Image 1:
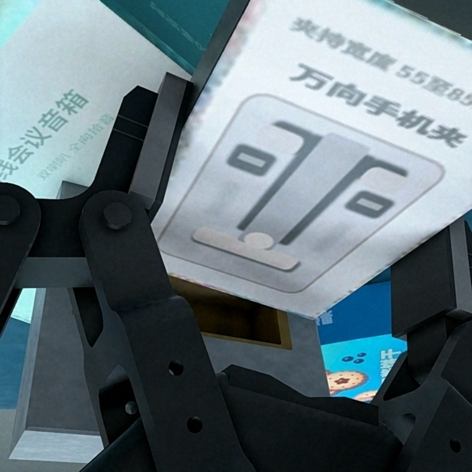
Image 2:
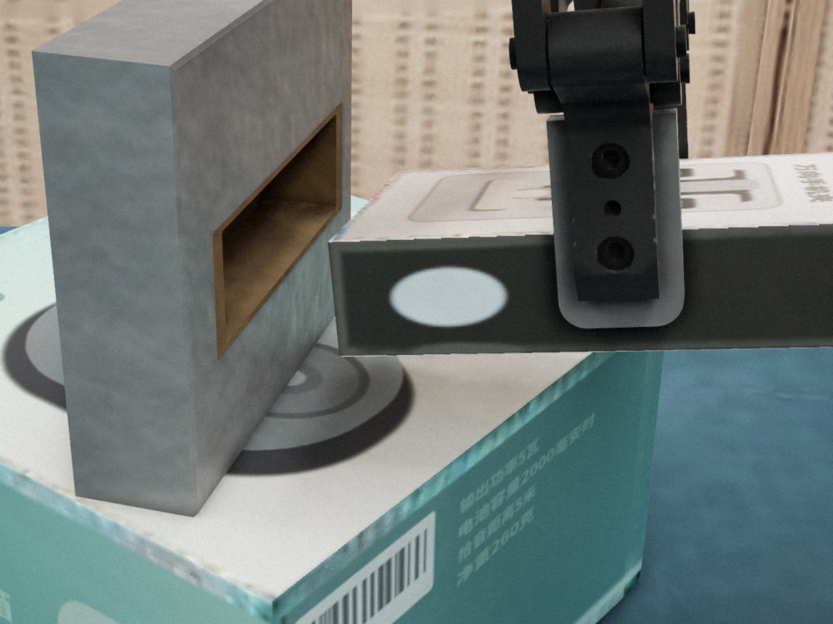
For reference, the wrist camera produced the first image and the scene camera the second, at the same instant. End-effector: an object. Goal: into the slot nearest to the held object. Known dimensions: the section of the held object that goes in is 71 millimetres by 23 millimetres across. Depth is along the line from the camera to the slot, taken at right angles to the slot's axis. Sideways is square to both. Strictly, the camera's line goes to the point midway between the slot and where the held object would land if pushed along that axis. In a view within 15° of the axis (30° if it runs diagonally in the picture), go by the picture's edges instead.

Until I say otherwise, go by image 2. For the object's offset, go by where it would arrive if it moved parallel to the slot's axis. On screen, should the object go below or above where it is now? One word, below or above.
above
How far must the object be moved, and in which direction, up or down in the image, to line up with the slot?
5.2 mm up
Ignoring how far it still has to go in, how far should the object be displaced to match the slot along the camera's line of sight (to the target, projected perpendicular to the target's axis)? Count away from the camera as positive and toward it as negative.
+1.3 mm
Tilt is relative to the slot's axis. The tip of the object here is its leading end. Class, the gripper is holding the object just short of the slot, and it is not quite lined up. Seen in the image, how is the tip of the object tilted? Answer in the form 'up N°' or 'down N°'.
down 10°
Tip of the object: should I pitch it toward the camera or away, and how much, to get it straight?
Away, 2°
